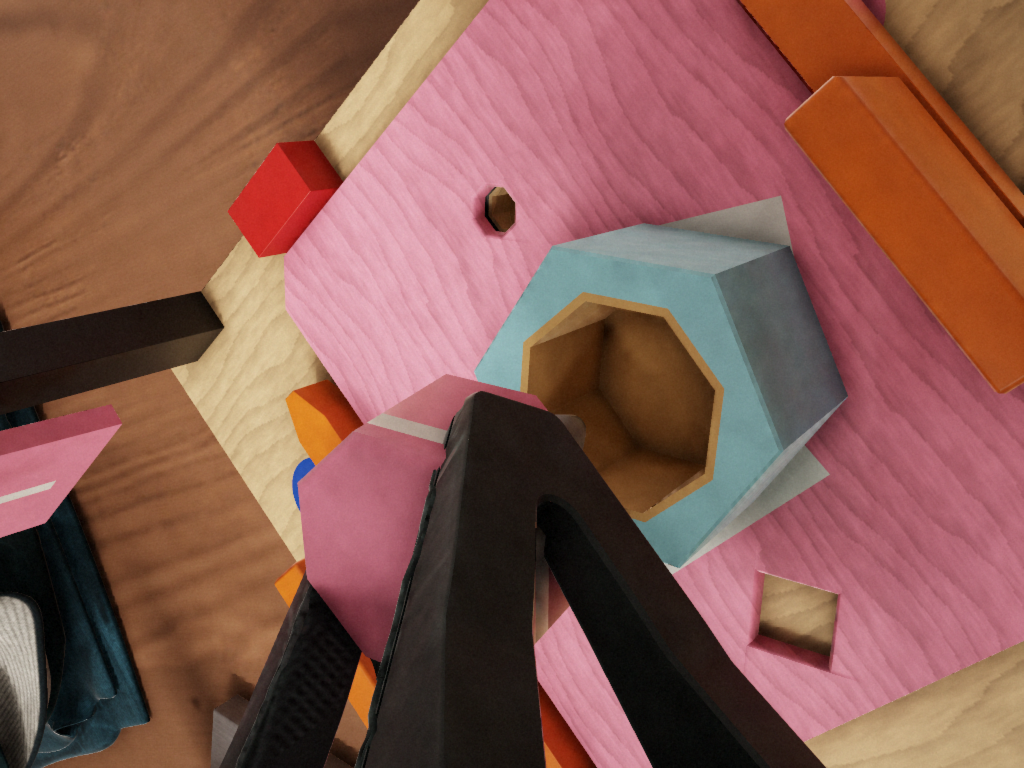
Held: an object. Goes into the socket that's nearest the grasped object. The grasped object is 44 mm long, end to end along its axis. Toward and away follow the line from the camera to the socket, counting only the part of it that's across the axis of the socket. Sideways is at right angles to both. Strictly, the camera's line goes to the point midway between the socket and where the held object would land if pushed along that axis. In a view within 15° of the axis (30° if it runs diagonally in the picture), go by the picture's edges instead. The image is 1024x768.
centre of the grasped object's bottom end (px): (574, 426)
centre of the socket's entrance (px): (614, 408)
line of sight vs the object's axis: 37.0°

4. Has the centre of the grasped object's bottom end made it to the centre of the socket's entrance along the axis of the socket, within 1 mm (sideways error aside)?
no
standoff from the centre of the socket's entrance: 14.7 mm
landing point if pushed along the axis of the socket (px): (620, 402)
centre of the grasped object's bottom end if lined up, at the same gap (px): (568, 432)

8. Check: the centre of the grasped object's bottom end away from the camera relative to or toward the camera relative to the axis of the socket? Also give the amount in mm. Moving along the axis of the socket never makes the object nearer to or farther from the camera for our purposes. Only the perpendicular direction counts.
toward, 1.5 mm

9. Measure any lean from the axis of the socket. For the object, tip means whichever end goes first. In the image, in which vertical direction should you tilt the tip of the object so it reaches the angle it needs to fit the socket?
Down

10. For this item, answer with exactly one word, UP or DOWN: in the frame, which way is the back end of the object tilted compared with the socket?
DOWN
